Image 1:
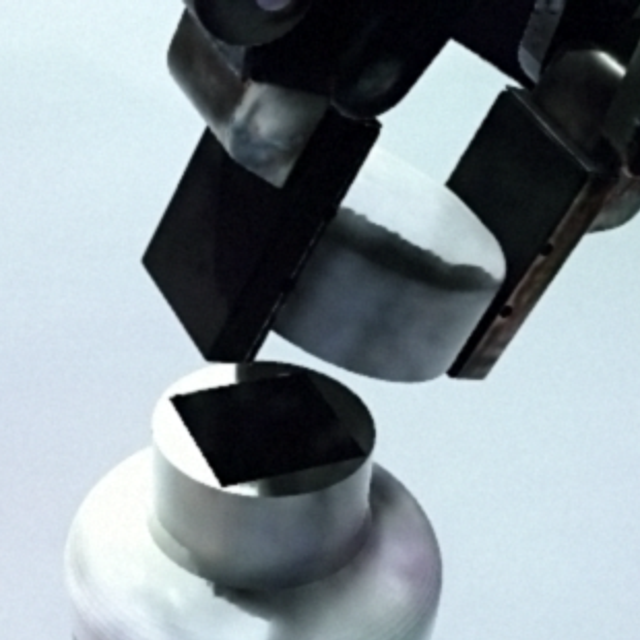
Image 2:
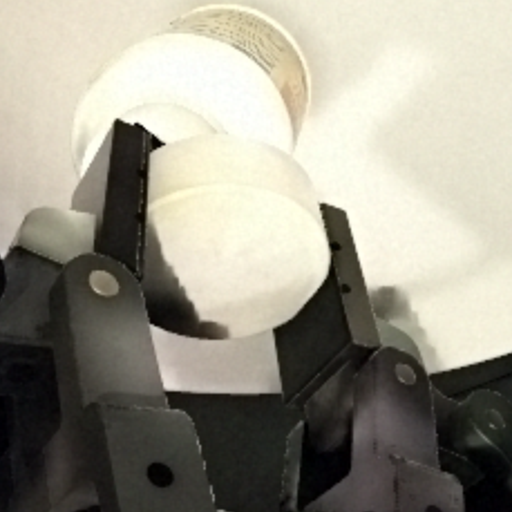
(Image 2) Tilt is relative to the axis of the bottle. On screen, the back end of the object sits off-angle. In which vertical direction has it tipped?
Down
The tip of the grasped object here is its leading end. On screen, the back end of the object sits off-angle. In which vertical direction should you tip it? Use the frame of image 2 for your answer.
Up
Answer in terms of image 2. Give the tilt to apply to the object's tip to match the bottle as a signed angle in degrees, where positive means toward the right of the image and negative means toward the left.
+13°
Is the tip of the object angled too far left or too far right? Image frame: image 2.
Too far left
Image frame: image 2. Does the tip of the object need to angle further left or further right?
Further right
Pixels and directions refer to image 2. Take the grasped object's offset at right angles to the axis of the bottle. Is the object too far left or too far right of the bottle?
right
